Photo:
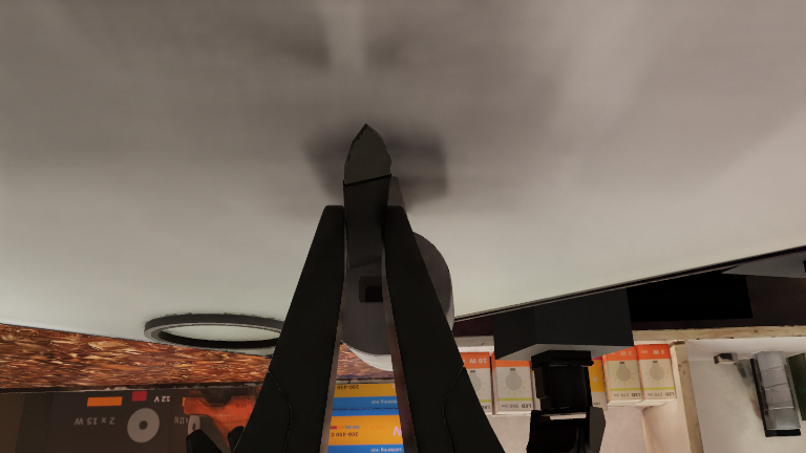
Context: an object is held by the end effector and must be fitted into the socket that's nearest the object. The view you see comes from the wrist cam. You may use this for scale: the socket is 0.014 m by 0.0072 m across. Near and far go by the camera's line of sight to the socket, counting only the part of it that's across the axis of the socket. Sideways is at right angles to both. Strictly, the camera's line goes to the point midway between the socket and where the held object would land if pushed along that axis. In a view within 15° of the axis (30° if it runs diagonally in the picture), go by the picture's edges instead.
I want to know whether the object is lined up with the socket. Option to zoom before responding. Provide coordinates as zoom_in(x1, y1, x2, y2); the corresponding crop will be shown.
zoom_in(280, 220, 420, 360)
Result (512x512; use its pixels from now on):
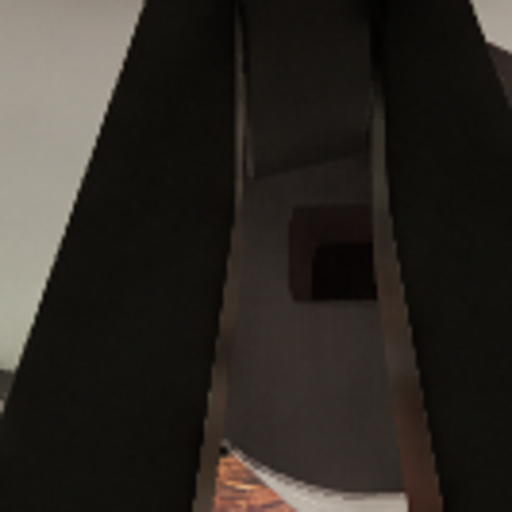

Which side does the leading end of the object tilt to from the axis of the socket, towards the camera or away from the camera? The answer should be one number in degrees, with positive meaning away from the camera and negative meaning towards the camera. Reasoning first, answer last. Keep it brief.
Leading end at (305, 157)
30 mm back along its center line: (311, 33)
If it were straight, that would be at (225, 11)
The difference has a component of 55.7 px towards the camera
At about 15.65 px/mm, that's 55.7 / 15.65 = 3.6 mm
Its back end leans asin(3.6 / 30) = 7° that way, so its leading end points away from the camera
So: +7

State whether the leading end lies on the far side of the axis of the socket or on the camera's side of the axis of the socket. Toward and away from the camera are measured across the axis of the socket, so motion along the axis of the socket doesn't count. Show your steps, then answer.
Leading end at (305, 157), socket at (383, 251)
Gap along the axis ≈ 4.9 mm
Pushed straight in, it lands at (315, 176)
Its miss has a component of 97.8 px away from the camera
Scale that way ≈ 13.13 px/mm
Offset = 97.8 / 13.13 = 7.4 mm
So: far side

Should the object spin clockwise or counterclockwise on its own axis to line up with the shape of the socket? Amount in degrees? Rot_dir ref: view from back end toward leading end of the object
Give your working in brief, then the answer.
Across its leading end, its midline runs from (247, 171) to (362, 143)
Matched to the socket, that would run from (245, 156) to (363, 158)
So it's rolled about 15° counterclockwise
So: clockwise, 15 degrees

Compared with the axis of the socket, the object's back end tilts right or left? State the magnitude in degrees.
right, 7 degrees

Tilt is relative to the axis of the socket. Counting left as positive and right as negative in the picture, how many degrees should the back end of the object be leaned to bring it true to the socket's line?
7°

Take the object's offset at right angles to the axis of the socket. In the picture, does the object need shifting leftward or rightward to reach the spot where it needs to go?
It needs shifting rightward.

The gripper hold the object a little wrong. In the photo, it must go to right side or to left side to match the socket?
Right side
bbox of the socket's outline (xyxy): [286, 200, 480, 302]
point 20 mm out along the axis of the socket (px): (344, 173)
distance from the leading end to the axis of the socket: 7.7 mm
